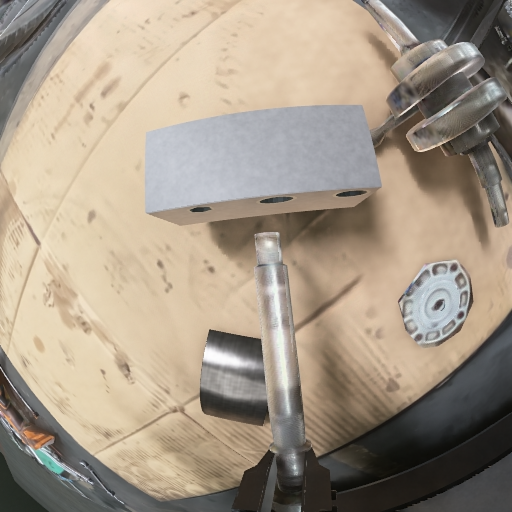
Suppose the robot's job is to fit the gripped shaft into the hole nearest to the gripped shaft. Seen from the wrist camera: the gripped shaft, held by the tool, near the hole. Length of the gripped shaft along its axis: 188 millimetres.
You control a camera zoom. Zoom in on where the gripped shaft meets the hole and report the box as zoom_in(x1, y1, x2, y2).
zoom_in(160, 170, 360, 370)
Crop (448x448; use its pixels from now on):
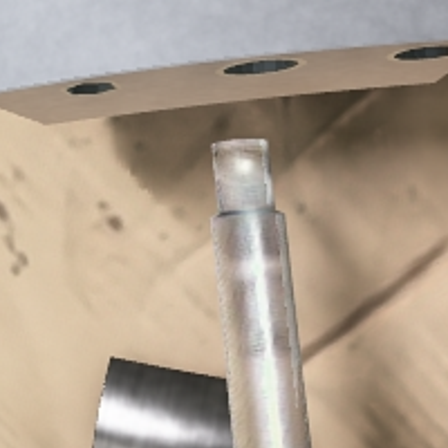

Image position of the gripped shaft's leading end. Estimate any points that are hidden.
(239, 141)

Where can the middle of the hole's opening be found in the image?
(260, 67)

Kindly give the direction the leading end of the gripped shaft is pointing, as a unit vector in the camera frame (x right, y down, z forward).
[-0.10, -0.99, 0.09]

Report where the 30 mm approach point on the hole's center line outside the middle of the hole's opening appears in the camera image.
(275, 199)

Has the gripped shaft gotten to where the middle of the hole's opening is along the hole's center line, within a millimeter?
No

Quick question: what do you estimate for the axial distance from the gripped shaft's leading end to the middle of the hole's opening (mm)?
16.6 mm

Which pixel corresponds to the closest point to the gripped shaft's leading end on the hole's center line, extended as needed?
(269, 139)

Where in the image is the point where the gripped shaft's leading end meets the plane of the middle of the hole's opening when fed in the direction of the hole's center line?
(231, 68)

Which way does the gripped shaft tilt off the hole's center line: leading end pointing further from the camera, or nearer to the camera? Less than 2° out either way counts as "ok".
Further

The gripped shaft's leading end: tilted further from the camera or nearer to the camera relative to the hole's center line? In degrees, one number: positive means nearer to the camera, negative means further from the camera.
-4
